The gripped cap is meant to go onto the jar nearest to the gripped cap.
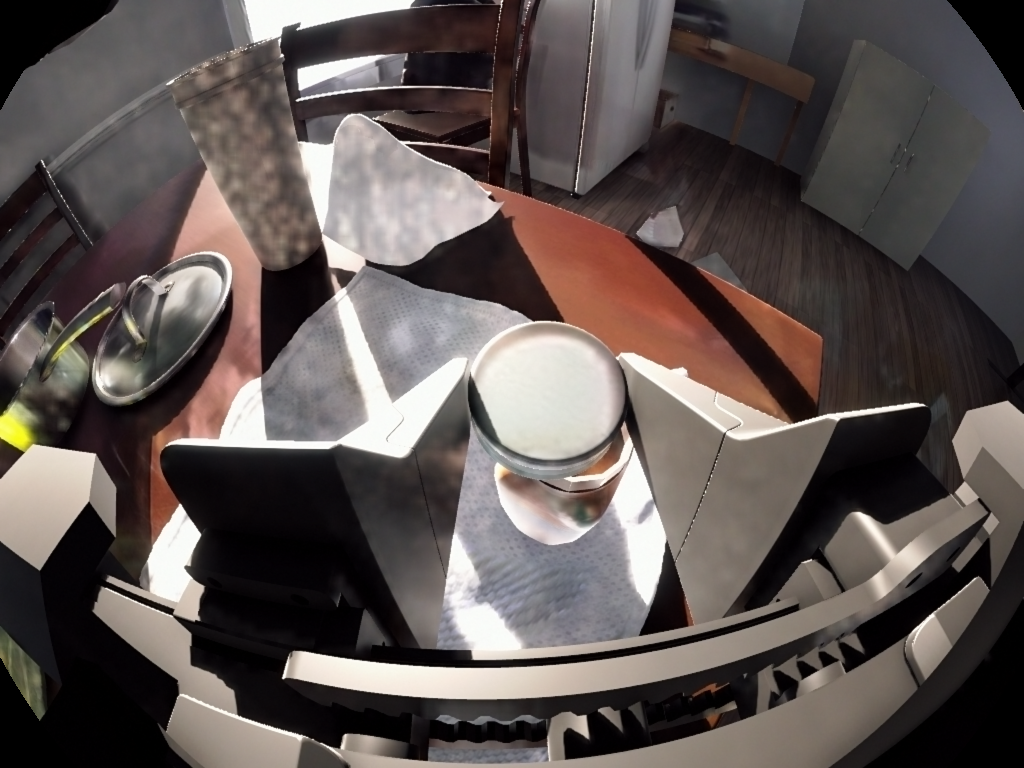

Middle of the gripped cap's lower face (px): (545, 407)
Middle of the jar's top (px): (578, 424)
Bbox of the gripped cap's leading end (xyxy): [470, 344, 619, 480]
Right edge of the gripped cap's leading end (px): (617, 426)
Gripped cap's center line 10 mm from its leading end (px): (548, 391)
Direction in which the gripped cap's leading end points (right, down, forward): [-0.01, 0.47, 0.88]
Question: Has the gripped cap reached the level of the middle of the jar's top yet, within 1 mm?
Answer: No
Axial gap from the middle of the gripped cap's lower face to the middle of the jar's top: 0.8 cm
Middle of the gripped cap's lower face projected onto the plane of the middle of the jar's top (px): (543, 420)
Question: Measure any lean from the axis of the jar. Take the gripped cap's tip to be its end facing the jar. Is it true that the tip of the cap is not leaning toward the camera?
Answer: Yes
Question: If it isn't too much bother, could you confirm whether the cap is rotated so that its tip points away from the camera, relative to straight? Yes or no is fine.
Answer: Yes
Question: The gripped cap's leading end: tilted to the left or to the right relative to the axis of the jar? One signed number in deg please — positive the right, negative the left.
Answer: -1.0
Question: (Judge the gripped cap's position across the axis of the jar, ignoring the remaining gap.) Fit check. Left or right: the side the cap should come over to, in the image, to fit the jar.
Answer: Right
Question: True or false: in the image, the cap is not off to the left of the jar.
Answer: False
